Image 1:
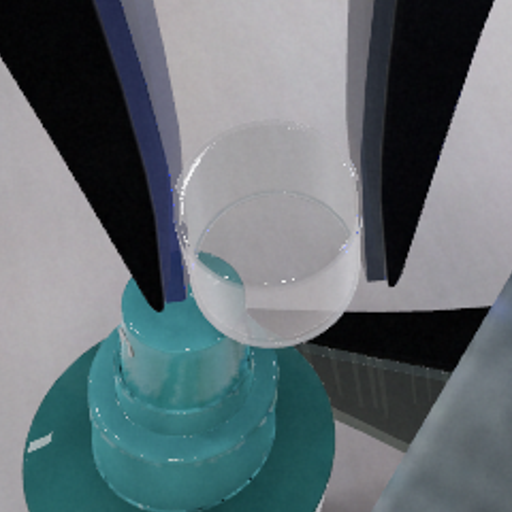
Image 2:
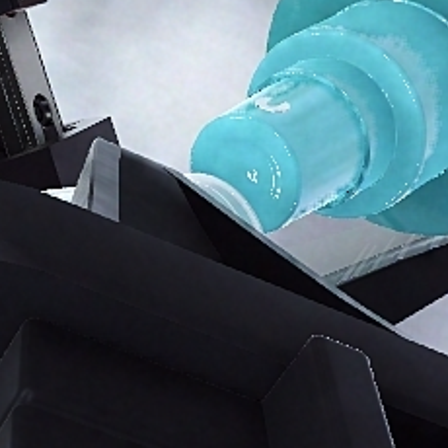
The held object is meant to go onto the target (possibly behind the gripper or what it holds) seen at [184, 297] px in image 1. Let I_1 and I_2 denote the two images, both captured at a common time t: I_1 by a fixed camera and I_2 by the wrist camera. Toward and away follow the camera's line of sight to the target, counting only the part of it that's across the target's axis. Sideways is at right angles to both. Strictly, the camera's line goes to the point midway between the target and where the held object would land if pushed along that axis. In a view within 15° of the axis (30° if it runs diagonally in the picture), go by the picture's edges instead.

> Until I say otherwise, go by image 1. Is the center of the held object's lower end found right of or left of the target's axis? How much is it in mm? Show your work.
Leading end at x=276, y=267, target at x=184, y=297
Gap along the axis ≈ 3.1 mm
Pushed straight on, it lands at x=275, y=279
Its miss has a component of 88.8 px right
Scale that way ≈ 8.35 px/mm
Offset = 88.8 / 8.35 = 10.6 mm
Answer: right, 10.6 mm
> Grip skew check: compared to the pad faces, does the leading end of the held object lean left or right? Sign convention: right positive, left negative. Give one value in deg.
0
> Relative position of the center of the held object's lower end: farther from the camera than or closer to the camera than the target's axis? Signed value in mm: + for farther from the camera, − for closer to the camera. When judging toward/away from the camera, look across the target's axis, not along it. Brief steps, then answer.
Image 1: leading end at x=276, y=267, target at x=184, y=297
Image 2: leading end at x=198, y=261, target at x=241, y=176
Let g be the gap along the axis, d the offset away from image 1's camera, and s the offset to the right in image 1
s ≈ 10.6 mm
In image 1 it looks 3.3 mm out along the axis: 0.49 g + 0.87 d - 0.07 s = 3.3
In image 2 it looks 9.4 mm out along the axis: 0.58 g - 0.24 d + 0.78 s = 9.4
Solving: g = 3.1 mm, d = 2.9 mm
Answer: +2.9
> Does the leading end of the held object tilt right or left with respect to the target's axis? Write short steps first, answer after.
Leading end at x=276, y=267
20 mm back along its center line: x=271, y=215
If it were straight, that would be at x=289, y=175
The difference has a component of 15.7 px left
At about 9.43 px/mm, that's 15.7 / 9.43 = 1.7 mm
Its back end leans asin(1.7 / 20) = 5° that way, so its leading end points right
Answer: right
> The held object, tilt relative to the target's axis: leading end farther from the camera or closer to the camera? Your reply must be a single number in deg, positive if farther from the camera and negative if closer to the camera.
+15
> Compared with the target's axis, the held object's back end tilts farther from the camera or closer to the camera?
closer
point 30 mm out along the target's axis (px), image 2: x=85, y=268
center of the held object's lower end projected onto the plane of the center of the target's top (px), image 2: x=211, y=252
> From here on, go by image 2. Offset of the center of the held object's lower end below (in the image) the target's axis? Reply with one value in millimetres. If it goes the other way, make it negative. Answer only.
+5.6
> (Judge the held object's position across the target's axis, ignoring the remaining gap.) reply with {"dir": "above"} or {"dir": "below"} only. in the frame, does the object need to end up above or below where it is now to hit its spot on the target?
{"dir": "above"}
